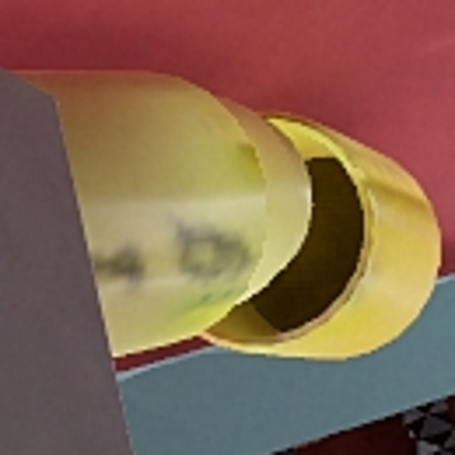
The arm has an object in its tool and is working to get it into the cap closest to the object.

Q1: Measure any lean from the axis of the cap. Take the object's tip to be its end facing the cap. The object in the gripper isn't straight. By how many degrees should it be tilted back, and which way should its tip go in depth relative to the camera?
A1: 5°, tip away from the camera
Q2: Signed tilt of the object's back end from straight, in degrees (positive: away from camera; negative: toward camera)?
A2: +5°
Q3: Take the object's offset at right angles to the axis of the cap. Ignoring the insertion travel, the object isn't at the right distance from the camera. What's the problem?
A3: It's too far from the camera.
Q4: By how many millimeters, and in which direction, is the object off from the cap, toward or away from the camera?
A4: 0.8 mm away from the camera
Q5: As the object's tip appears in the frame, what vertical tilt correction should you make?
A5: Tip tilted down
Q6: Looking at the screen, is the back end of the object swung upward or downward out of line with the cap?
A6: downward
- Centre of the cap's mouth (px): (257, 230)
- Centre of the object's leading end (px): (227, 199)
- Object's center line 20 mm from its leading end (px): (120, 211)
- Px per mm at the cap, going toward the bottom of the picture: 10.1
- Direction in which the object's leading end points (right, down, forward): [0.63, -0.08, 0.78]
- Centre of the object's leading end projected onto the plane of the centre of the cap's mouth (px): (256, 208)
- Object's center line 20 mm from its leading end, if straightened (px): (147, 174)
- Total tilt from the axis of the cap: 12°
